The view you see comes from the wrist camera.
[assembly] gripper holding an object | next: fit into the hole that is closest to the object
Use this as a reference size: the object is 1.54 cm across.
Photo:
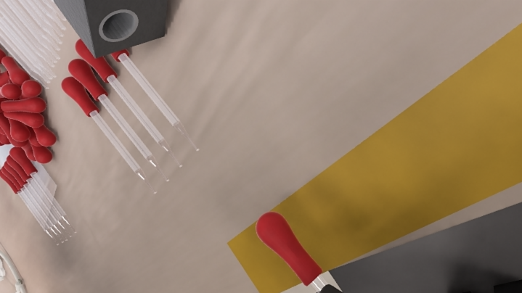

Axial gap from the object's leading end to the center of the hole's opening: 125.9 mm
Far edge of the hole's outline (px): (126, 35)
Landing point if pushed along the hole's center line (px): (119, 26)
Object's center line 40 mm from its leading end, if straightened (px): (312, 283)
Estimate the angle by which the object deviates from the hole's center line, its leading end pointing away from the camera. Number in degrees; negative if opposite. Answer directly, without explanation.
13
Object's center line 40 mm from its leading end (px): (318, 283)
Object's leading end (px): (261, 215)
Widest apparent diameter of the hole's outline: 35 px
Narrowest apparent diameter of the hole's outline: 24 px
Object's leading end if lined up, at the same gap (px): (261, 215)
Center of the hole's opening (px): (119, 26)
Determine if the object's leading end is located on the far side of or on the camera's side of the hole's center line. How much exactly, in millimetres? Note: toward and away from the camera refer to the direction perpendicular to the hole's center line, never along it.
Far side, 0.5 mm
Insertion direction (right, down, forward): [-0.61, -0.78, 0.12]
